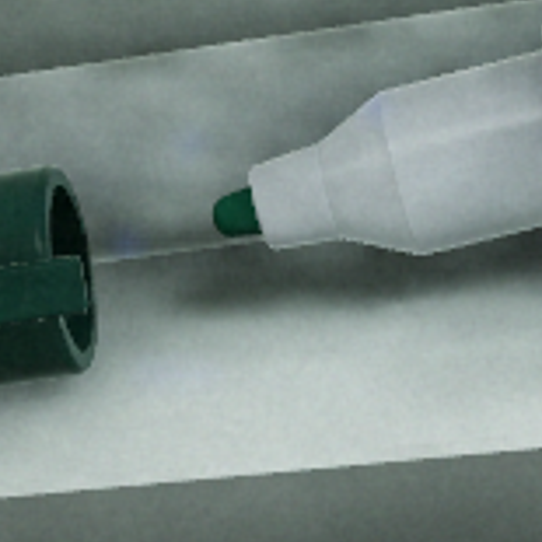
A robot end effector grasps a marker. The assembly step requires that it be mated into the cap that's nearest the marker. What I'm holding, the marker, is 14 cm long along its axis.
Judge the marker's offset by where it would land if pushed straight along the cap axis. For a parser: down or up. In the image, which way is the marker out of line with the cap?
up
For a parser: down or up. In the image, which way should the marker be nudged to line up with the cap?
down
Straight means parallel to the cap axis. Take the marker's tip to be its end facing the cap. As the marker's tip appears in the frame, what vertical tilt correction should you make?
Tip tilted up
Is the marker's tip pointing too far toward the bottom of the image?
Yes
